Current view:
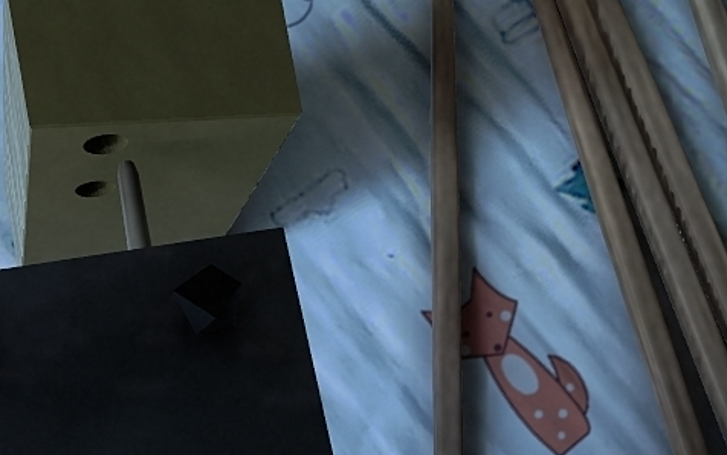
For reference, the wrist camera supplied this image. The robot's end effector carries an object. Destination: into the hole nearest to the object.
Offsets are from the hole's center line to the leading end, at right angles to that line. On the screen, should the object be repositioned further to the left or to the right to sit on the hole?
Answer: It should be repositioned further to the left.
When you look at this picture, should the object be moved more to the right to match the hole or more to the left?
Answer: left
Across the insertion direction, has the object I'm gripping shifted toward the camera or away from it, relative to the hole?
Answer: It has shifted away from the camera.
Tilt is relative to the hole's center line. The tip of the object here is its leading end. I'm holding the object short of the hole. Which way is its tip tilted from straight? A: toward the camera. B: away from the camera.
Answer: B
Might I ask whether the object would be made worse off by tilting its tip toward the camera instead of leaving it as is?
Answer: No
